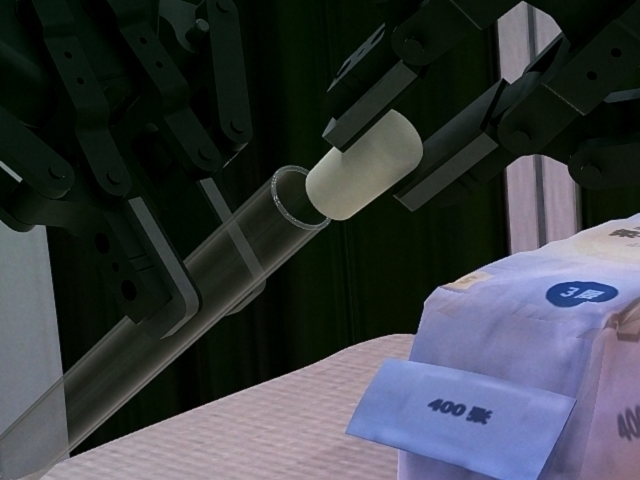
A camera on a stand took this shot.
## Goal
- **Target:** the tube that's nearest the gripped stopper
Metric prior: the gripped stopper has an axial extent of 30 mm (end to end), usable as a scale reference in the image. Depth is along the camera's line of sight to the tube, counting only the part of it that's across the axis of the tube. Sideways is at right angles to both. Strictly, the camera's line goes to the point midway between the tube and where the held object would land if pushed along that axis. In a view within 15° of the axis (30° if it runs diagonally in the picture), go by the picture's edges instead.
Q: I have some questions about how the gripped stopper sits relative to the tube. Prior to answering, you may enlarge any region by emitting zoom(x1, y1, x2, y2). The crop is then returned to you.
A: zoom(210, 110, 420, 320)
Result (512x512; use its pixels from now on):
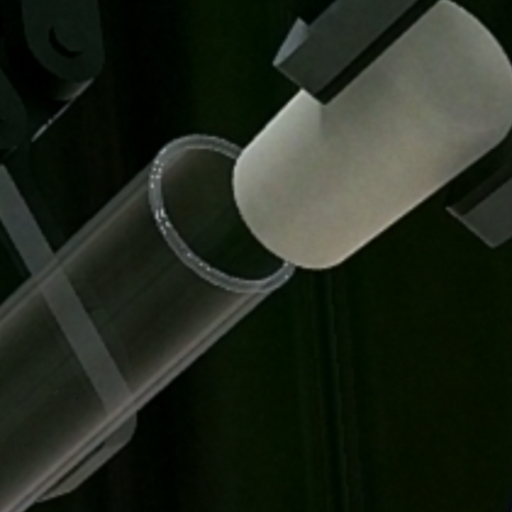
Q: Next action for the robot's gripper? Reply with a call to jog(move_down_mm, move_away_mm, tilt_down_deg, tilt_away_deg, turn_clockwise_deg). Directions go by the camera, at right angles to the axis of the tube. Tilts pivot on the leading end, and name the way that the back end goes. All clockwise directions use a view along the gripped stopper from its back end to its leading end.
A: jog(-4.4, 4.9, 0, -1, 0)
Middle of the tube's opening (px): [228, 211]
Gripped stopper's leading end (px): [289, 209]
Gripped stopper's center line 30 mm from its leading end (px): [452, 64]
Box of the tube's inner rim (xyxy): [162, 144, 293, 278]
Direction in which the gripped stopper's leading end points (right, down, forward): [-0.57, 0.50, 0.66]
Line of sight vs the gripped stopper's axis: 50°
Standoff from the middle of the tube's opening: 11.2 mm
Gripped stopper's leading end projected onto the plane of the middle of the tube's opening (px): [233, 259]
